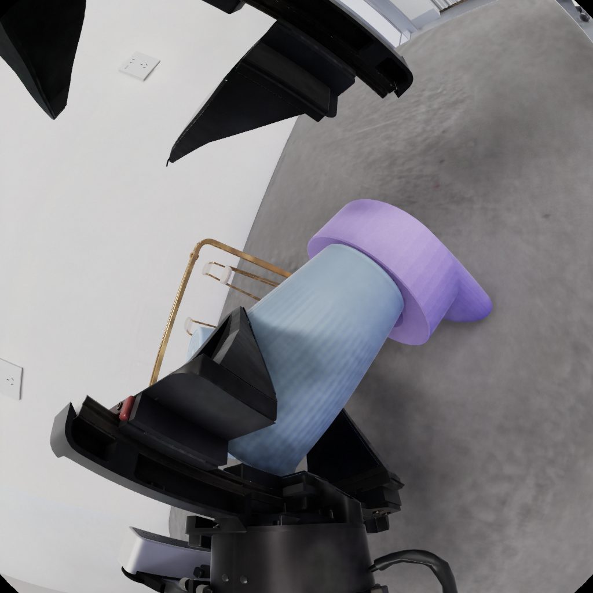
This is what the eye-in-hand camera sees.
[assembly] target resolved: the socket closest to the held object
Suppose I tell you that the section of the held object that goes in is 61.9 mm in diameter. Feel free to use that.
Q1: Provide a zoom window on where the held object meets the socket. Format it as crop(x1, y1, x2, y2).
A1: crop(160, 120, 490, 450)
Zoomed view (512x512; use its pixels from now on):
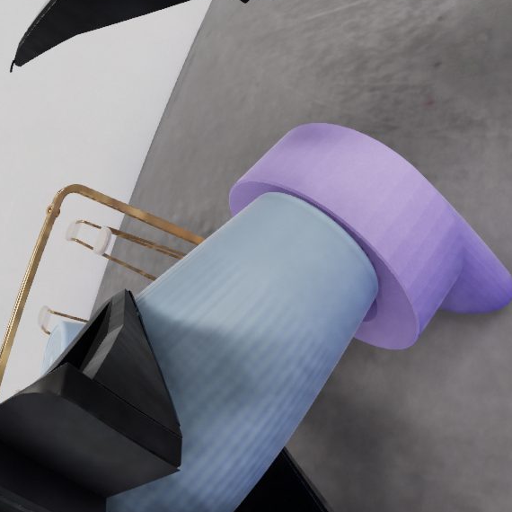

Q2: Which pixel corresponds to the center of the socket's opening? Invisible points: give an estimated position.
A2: (317, 272)

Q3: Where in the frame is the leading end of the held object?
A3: (316, 247)

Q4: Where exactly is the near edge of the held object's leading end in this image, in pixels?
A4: (336, 221)

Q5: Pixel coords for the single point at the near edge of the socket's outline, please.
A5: (337, 250)

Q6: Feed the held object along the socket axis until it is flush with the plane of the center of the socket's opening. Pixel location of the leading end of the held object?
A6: (318, 245)

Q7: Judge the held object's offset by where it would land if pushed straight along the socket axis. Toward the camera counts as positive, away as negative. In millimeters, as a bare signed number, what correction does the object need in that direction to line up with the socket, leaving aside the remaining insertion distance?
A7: -23.4

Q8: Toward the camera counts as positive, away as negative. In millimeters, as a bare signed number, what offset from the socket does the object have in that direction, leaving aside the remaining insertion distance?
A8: 23.4

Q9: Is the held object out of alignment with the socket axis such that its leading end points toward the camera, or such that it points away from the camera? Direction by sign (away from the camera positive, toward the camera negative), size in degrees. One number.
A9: -1
